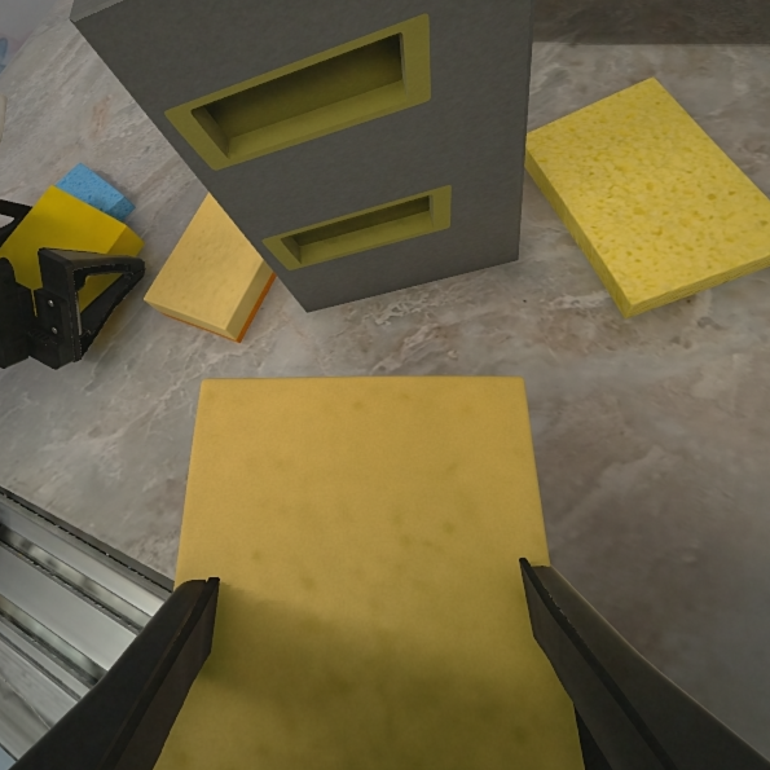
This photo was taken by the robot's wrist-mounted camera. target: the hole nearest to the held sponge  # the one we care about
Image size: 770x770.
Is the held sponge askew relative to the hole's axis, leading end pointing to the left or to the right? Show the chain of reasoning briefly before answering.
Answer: Leading end at [362, 392]
50 mm back along its center line: [366, 639]
If it were straight, that would be at [392, 637]
The difference has a component of 25.9 px to the left
At about 5.27 px/mm, that's 25.9 / 5.27 = 4.9 mm
Its rear end leans asin(4.9 / 50) = 6° that way, so its leading end points to the right
Final answer: right

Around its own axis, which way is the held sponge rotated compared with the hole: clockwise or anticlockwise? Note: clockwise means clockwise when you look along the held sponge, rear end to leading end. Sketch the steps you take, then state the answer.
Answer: Across its leading end, its midline runs from [216, 394] to [507, 390]
Matched to the hole, that would run from [232, 407] to [514, 374]
So it's rolled about 16° clockwise
Final answer: clockwise
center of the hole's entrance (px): [303, 104]
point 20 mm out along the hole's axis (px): [307, 147]
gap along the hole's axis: 102.7 mm
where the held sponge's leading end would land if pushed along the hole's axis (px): [327, 102]
